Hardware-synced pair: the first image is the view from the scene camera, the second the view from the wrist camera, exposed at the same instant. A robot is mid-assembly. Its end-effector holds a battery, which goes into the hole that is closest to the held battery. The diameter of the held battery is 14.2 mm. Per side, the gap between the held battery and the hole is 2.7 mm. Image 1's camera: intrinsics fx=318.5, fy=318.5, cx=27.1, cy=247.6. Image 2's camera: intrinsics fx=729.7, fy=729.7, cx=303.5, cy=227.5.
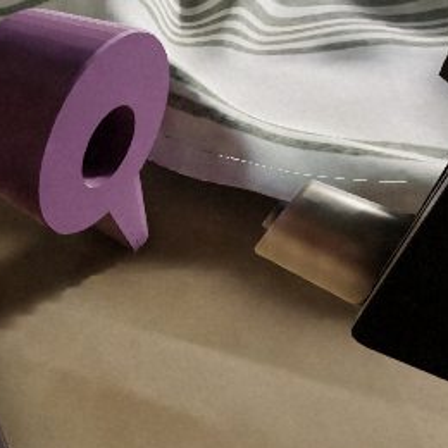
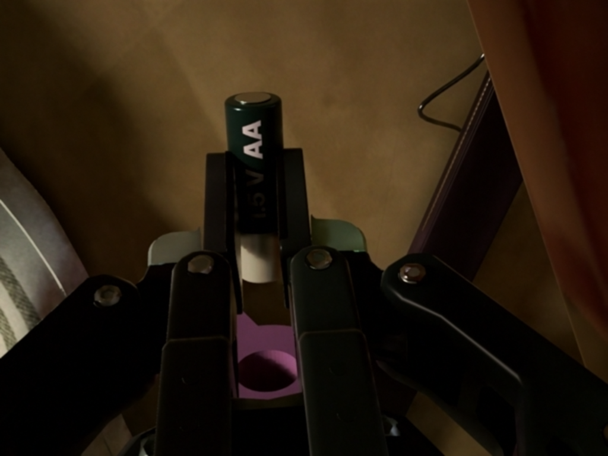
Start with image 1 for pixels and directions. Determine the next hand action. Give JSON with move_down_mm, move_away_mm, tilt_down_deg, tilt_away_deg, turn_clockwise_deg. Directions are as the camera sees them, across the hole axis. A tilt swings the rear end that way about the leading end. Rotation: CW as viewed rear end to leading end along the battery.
{"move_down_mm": 1.4, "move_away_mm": 1.6, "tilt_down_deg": -1, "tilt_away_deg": -1, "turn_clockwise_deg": 0}
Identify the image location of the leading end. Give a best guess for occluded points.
(271, 212)
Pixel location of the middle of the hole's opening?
(109, 148)
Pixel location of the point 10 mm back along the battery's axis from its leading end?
(338, 243)
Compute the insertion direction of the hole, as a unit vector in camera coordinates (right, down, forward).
[-0.68, -0.52, 0.52]
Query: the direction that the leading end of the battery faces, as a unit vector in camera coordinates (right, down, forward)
[-0.68, -0.54, 0.50]
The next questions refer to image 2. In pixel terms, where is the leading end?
(263, 275)
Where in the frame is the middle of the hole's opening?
(267, 370)
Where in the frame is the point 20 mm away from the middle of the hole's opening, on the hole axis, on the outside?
(264, 315)
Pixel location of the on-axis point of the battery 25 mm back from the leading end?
(258, 192)
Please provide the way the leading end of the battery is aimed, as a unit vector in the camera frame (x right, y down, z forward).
[0.02, 0.89, 0.45]
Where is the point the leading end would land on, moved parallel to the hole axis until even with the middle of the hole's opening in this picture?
(268, 374)
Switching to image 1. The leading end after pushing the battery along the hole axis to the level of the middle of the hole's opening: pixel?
(109, 141)
